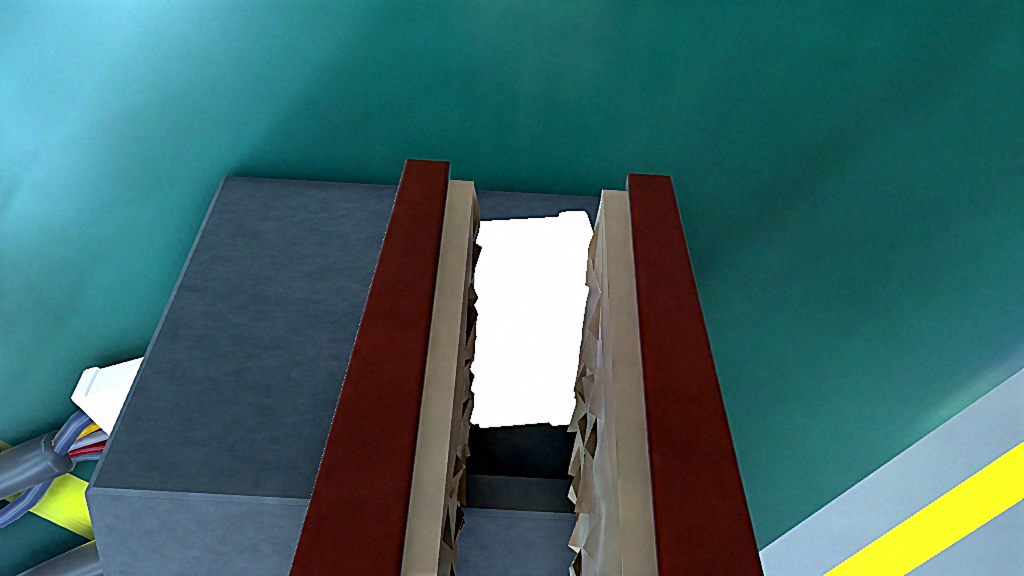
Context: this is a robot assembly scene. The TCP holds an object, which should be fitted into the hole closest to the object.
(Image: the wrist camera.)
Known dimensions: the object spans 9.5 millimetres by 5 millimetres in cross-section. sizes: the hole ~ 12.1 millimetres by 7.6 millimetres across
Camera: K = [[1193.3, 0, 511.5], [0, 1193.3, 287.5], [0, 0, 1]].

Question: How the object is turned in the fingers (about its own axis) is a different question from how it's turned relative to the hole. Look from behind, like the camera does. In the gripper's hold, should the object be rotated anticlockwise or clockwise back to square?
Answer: It should be rotated clockwise by 11 degrees.
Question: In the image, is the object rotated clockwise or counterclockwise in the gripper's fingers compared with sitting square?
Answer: counterclockwise
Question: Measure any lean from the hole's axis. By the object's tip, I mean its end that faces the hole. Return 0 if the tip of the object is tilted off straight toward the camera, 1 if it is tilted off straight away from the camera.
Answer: 1
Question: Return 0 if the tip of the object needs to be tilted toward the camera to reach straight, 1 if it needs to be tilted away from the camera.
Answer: 0
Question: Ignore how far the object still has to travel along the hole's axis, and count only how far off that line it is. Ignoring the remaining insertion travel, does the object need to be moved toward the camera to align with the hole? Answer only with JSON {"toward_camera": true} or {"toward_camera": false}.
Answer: {"toward_camera": true}
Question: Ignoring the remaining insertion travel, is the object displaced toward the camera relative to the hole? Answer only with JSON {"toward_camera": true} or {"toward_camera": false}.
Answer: {"toward_camera": false}
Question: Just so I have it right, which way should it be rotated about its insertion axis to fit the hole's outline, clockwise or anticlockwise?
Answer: Clockwise
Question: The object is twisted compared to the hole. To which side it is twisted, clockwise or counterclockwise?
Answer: Counterclockwise
